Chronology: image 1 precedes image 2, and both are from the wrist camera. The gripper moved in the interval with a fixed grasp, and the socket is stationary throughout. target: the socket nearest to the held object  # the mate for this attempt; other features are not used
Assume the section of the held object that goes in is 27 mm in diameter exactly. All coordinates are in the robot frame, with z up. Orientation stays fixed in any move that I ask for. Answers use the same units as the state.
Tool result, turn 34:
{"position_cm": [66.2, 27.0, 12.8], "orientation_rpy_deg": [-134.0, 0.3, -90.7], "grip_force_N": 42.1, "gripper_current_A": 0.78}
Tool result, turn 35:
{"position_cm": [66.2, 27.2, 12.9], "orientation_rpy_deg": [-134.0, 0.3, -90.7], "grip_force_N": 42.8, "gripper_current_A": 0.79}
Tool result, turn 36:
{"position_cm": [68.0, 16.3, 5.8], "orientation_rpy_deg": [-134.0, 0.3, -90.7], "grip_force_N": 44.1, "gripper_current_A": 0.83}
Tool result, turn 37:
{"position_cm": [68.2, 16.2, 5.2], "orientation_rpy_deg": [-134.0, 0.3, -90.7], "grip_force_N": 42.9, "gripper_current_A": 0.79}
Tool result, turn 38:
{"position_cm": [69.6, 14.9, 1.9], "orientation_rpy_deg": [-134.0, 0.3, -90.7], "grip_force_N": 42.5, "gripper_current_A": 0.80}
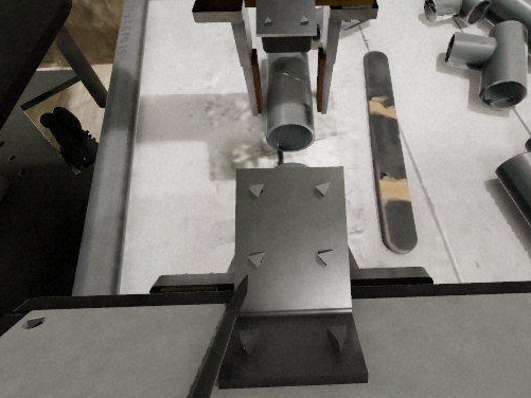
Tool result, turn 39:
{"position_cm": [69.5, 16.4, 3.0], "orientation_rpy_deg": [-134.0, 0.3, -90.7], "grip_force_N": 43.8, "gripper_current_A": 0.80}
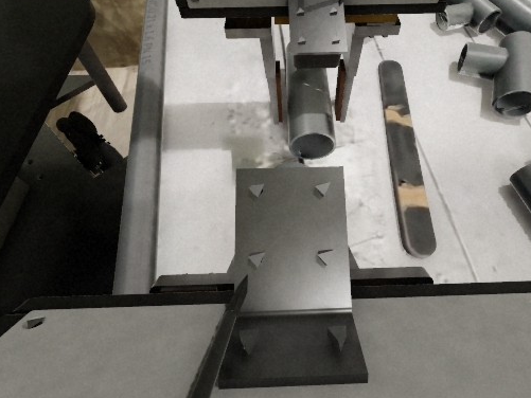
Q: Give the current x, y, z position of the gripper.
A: [69.5, 16.4, 3.0]
